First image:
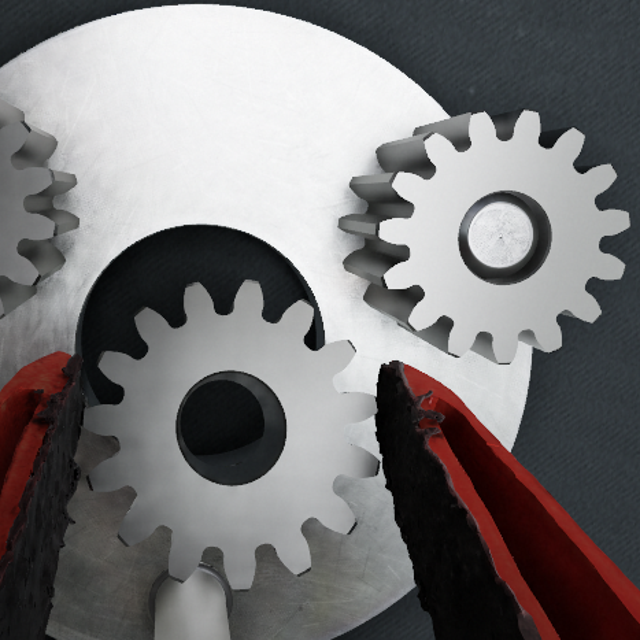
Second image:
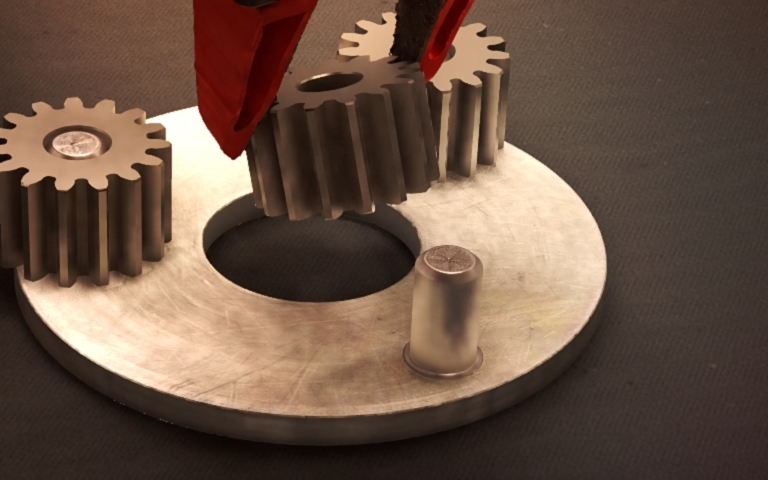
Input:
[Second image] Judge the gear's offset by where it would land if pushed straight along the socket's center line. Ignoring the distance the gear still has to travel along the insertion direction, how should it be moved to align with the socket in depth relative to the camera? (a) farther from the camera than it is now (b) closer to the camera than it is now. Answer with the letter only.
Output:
a
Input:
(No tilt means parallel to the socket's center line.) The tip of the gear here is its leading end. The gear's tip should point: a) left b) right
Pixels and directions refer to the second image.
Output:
a
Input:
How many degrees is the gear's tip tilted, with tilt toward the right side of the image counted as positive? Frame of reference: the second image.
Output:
12°
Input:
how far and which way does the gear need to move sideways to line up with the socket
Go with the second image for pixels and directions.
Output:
8 mm left
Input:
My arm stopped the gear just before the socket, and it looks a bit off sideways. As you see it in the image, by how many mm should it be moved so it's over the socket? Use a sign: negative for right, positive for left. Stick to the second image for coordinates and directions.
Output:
+8 mm
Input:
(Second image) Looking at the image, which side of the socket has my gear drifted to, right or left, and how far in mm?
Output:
Right, 8 mm
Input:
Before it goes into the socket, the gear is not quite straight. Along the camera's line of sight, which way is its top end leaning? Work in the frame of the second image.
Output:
Away from the camera
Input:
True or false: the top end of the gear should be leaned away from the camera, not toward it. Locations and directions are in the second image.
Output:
False
